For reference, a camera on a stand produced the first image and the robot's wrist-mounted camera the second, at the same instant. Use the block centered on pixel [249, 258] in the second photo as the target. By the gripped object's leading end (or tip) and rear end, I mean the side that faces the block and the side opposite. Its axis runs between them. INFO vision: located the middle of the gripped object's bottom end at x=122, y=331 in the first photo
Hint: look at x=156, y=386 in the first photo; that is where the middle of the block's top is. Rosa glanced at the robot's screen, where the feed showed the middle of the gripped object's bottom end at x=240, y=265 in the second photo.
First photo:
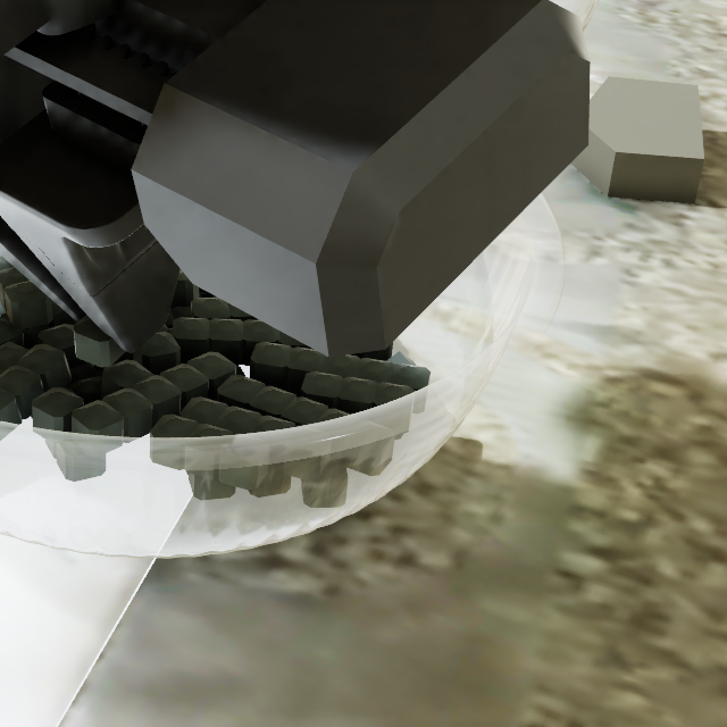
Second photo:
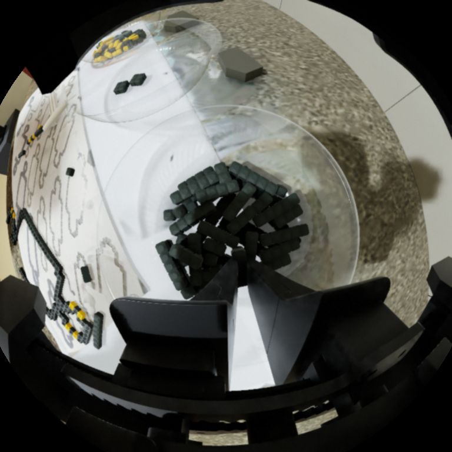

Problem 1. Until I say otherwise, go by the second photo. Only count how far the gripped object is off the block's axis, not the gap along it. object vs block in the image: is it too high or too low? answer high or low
low
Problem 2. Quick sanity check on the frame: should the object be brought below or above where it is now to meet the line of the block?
Above
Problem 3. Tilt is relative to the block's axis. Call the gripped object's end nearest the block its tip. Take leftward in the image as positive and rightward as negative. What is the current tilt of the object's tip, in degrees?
2°
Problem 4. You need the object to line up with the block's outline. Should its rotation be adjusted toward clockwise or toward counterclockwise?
It should be adjusted toward clockwise.
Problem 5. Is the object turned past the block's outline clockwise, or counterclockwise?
counterclockwise
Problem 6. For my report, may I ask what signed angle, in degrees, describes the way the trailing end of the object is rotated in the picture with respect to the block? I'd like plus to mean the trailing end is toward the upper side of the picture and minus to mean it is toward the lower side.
-6°
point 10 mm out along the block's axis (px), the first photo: x=157, y=345
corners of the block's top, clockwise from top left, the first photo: x=67, y=408, x=214, y=345, x=240, y=364, x=93, y=429
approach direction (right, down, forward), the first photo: [-0.08, 0.83, 0.55]
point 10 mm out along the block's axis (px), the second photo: x=251, y=261
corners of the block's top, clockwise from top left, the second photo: x=246, y=231, x=259, y=232, x=252, y=285, x=240, y=284
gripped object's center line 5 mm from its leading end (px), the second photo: x=241, y=268
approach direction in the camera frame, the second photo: [0.00, 0.02, 1.00]
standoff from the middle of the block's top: 10.9 mm
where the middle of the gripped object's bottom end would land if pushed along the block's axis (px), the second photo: x=239, y=262
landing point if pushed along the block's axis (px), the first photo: x=122, y=375
